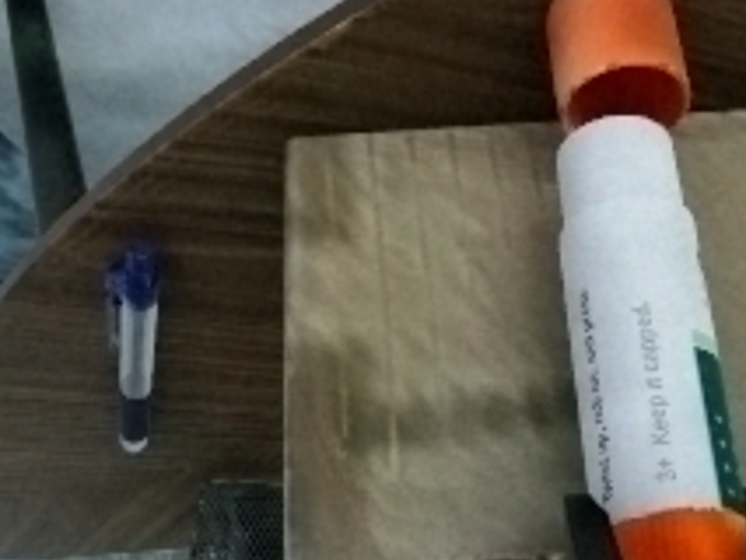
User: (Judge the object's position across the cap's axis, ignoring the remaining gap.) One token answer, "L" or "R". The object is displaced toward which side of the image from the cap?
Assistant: L
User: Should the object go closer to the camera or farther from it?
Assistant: Closer
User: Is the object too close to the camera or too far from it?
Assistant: Too far
